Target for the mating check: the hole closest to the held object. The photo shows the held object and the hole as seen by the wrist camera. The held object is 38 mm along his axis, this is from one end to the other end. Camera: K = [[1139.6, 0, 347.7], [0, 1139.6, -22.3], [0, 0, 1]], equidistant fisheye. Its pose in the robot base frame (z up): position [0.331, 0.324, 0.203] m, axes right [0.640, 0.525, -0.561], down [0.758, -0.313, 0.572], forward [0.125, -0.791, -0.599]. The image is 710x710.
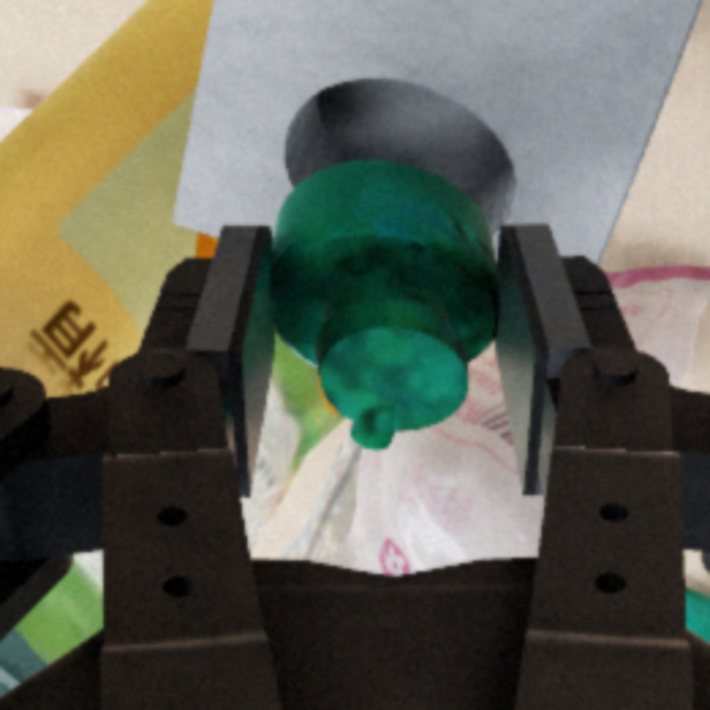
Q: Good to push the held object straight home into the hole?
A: No. Swing the held object's rear end 12 degrees left and 6 degrees to the far side, pivoting on its leading end. Move the held object 5 mm to the near side. Then push it straight in.
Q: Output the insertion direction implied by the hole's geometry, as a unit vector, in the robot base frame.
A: [0.00, -0.51, -0.86]
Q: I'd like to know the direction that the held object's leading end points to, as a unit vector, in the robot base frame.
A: [-0.12, -0.66, -0.74]
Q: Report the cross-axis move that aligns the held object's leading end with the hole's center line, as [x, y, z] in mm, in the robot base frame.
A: [-4.0, 2.7, -1.6]
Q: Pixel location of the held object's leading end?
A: x=384, y=242
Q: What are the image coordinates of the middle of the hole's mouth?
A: x=399, y=172
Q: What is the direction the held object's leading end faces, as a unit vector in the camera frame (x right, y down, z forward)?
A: [-0.01, -0.31, 0.95]
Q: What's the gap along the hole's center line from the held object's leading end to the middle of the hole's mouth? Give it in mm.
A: 14 mm
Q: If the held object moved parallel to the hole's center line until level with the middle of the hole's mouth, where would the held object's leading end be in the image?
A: x=399, y=198
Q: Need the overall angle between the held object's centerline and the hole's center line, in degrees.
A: 13 degrees
